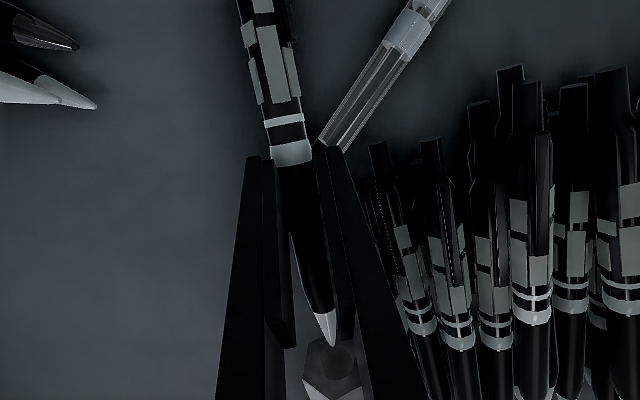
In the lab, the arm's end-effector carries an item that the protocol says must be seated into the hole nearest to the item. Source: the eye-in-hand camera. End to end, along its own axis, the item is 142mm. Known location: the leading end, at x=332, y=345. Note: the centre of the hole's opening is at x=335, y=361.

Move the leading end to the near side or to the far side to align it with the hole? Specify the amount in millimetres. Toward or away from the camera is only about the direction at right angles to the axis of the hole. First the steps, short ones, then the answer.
Leading end at x=332, y=345, hole at x=335, y=361
Gap along the axis ≈ 1.9 mm
Pushed straight in, it lands at x=333, y=348
Its miss has a component of 13.4 px to the far side
Scale that way ≈ 2.92 px/mm
Offset = 13.4 / 2.92 = 4.6 mm
Answer: Near side, 4.6 mm

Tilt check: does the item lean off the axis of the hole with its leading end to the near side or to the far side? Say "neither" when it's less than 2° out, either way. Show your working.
Leading end at x=332, y=345
50 mm back along its center line: x=301, y=202
If it were straight, that would be at x=300, y=232
The difference has a component of 37.3 px to the far side
At about 2.17 px/mm, that's 37.3 / 2.17 = 17.2 mm
Its rear end leans asin(17.2 / 50) = 20° that way, so its leading end points to the near side
Answer: Near side

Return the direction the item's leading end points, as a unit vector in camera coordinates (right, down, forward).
[0.19, 0.95, 0.23]

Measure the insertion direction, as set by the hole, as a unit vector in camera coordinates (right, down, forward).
[0.18, 0.81, 0.56]
